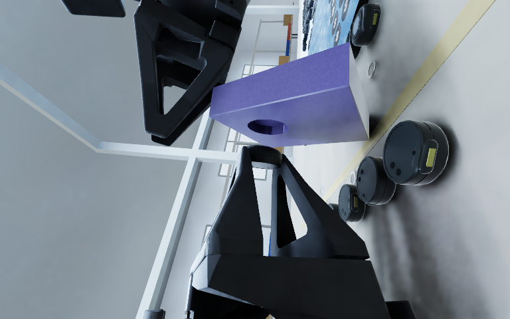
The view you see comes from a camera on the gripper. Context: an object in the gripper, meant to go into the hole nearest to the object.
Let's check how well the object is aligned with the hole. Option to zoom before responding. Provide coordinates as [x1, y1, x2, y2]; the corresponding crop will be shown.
[220, 90, 320, 190]
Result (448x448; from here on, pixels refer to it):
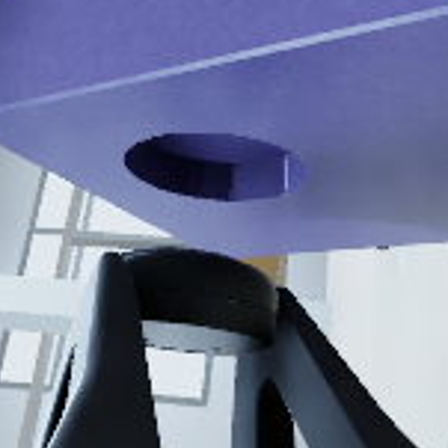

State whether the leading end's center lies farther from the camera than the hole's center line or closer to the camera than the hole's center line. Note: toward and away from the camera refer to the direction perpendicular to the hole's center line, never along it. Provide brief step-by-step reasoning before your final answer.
Leading end at x=188, y=262, hole at x=215, y=170
Gap along the axis ≈ 17.2 mm
Pushed straight in, it lands at x=199, y=162
Its miss has a component of 6.8 px closer to the camera
Scale that way ≈ 2.19 px/mm
Offset = 6.8 / 2.19 = 3.1 mm
Answer: closer

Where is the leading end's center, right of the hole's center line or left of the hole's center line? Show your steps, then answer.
Leading end at x=188, y=262, hole at x=215, y=170
Gap along the axis ≈ 17.2 mm
Pushed straight in, it lands at x=199, y=162
Its miss has a component of 17.4 px left
Scale that way ≈ 6.0 px/mm
Offset = 17.4 / 6.0 = 2.9 mm
Answer: left

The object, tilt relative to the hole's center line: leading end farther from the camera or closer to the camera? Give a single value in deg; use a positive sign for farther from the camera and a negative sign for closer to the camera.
-1
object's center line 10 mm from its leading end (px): x=181, y=323
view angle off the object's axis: 76°
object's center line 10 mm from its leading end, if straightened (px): x=182, y=323
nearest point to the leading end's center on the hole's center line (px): x=206, y=269
